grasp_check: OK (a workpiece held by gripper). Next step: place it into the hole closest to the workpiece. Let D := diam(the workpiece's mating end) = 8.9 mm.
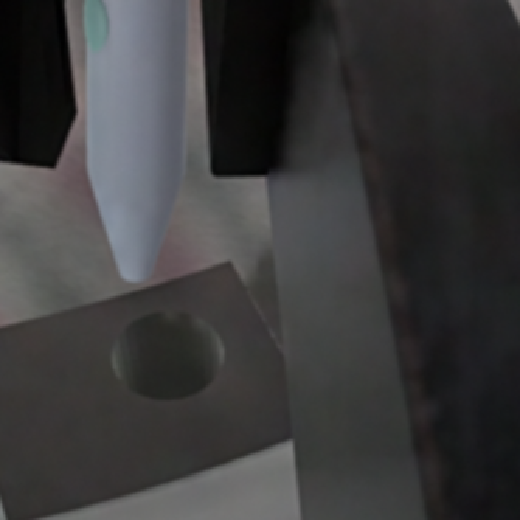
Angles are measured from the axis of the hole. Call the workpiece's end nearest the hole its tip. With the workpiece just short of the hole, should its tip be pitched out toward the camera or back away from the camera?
Back away from the camera
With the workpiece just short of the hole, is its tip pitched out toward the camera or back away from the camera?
Out toward the camera
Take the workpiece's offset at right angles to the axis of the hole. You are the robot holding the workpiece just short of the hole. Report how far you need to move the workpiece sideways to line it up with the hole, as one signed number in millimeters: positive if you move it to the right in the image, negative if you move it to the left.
+2.0 mm
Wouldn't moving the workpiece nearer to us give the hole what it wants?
Yes
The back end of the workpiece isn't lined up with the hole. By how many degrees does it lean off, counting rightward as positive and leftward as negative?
+6°
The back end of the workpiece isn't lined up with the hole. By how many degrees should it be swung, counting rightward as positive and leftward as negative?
-6°
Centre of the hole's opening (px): (167, 354)
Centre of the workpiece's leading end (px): (135, 273)
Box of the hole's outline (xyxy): [112, 311, 223, 400]
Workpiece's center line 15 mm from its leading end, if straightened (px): (122, 180)
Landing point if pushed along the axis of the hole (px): (145, 338)
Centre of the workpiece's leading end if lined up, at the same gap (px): (159, 290)
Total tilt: 22 degrees
